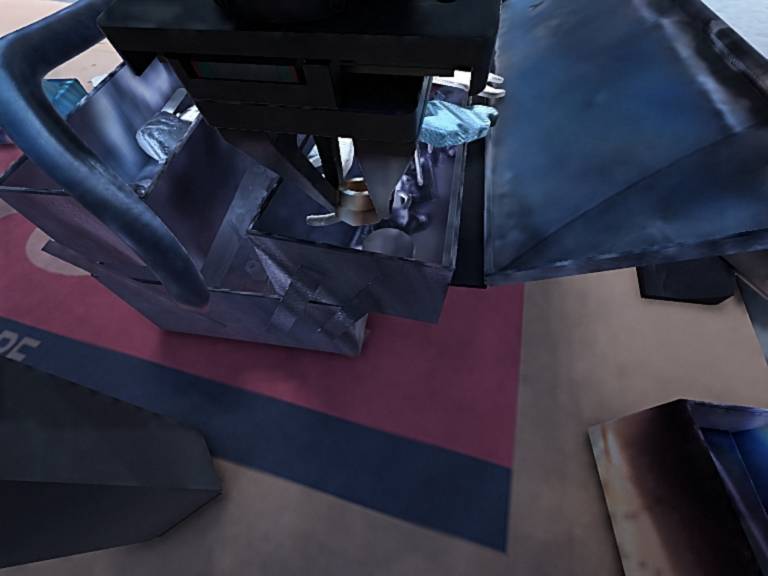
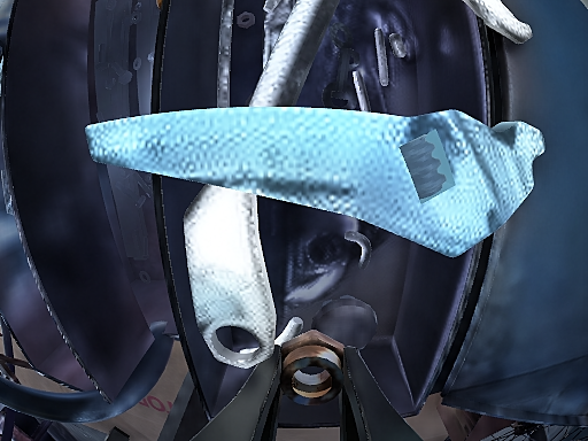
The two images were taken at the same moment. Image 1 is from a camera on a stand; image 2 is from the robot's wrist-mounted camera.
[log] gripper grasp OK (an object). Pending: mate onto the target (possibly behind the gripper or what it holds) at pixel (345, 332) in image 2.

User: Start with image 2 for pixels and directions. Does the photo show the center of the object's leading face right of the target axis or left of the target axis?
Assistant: Left

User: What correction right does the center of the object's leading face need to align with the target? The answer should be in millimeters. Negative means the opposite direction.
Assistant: 15.5

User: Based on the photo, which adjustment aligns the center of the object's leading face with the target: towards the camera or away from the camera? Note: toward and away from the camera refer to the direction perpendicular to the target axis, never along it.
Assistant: Away

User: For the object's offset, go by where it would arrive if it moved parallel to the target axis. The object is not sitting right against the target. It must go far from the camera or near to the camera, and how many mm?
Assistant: Far from the camera, by 5.0 mm.

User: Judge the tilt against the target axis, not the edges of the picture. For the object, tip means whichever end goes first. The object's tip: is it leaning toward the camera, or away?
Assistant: away
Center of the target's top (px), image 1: (388, 245)
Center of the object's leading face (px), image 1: (360, 214)
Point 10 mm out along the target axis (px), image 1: (388, 233)
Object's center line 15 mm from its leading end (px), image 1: (359, 188)
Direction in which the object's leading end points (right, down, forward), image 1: [-0.02, 0.75, 0.66]
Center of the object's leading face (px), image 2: (312, 359)
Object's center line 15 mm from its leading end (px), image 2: (311, 381)
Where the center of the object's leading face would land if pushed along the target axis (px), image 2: (310, 329)
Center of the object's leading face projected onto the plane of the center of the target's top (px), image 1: (362, 238)

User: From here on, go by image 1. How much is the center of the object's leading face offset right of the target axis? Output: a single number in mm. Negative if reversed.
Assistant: -15.1

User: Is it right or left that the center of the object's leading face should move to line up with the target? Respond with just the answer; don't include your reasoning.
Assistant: Right
